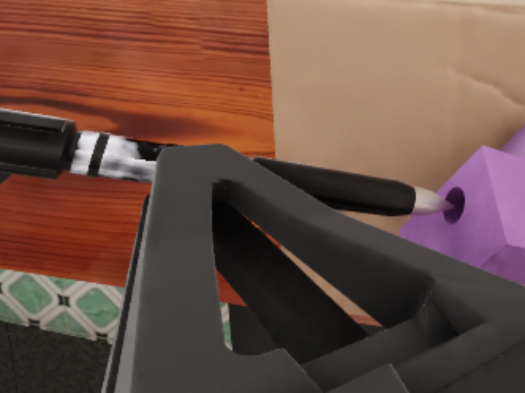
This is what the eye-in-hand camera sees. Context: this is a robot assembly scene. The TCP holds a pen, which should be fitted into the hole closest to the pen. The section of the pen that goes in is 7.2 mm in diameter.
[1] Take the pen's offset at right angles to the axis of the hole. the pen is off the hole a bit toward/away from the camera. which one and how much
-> toward, 3.8 mm
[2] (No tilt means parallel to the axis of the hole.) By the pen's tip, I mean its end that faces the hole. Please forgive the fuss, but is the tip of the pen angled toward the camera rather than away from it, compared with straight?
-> Yes
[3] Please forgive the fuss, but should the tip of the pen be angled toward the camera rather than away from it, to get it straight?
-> No
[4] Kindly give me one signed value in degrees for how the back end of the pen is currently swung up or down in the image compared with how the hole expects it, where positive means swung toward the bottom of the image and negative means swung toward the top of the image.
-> +5°
